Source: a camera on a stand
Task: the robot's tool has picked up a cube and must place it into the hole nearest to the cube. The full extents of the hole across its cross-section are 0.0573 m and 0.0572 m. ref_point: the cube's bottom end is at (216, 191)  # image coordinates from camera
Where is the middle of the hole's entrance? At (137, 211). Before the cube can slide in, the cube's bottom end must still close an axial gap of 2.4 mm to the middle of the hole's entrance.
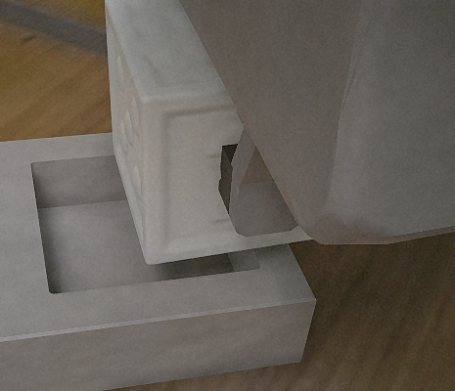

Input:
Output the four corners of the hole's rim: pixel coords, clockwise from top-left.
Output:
(30, 162), (207, 146), (261, 268), (49, 294)
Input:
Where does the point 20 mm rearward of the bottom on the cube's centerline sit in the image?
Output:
(219, 136)
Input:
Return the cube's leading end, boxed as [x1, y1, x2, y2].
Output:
[112, 128, 336, 267]
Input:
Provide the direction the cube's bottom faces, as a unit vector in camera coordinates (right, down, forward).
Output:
[0.02, 0.77, 0.64]
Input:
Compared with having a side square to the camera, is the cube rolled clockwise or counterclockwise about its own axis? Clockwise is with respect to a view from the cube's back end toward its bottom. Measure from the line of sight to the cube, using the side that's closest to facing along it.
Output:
counterclockwise
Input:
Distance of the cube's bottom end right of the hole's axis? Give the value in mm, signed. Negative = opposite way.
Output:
23
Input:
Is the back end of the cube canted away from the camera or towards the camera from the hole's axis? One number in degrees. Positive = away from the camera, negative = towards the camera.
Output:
-1.0
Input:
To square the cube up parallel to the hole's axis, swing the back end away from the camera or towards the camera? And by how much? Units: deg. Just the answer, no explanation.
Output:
1.0° away
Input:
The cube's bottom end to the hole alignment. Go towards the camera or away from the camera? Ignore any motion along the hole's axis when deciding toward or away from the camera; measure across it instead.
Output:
towards
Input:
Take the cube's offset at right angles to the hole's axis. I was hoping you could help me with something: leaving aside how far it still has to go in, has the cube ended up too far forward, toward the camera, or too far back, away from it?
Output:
back
